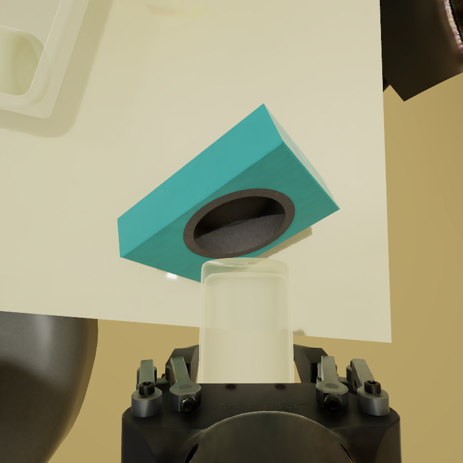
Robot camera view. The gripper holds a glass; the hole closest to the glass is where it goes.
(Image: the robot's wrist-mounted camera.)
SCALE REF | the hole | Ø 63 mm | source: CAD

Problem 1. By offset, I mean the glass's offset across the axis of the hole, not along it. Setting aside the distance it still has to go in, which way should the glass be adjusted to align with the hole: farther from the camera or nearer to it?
Nearer
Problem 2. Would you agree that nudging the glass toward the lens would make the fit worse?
No
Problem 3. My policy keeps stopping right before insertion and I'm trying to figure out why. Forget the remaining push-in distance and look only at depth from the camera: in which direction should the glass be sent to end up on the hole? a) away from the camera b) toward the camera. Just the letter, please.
b
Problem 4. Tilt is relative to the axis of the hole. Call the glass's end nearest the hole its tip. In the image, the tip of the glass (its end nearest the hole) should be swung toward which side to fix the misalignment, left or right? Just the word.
left
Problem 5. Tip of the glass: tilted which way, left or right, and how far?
18° to the right
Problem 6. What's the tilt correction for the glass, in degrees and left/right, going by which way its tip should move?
18° left
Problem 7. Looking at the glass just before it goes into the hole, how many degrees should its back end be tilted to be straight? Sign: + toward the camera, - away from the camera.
+19°
